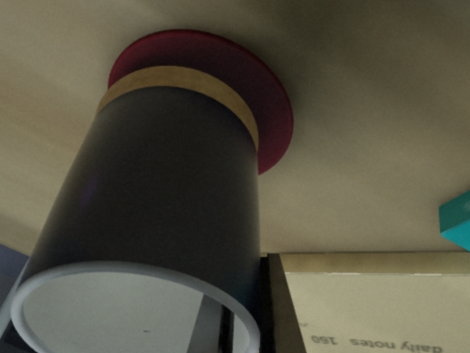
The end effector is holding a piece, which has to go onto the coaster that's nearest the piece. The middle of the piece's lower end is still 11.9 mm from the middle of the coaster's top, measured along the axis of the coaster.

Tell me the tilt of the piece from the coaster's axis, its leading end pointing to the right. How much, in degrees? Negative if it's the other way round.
-7

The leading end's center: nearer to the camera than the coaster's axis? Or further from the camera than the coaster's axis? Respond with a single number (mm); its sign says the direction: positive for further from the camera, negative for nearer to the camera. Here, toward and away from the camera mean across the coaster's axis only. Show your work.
Leading end at (176,140), coaster at (197,120)
Gap along the axis ≈ 11.9 mm
Pushed straight on, it lands at (183,123)
Its miss has a component of 8.7 px further from the camera
Scale that way ≈ 1.49 px/mm
Offset = 8.7 / 1.49 = 5.8 mm
Final answer: +5.8

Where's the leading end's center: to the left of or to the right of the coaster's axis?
left

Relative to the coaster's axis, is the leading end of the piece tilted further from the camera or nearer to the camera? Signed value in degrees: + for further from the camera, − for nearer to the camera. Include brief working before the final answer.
If it were straight, the piece would be seen about 48° from end-on
It's seen about 39° from end-on
Its rear end leans 48 - 39 = 9° nearer to the camera, so its leading end points further from the camera
Final answer: +9
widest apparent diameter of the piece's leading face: 166 px
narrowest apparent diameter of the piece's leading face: 131 px
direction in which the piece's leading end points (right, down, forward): [0.08, -0.72, 0.69]
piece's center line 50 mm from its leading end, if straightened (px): (140,225)
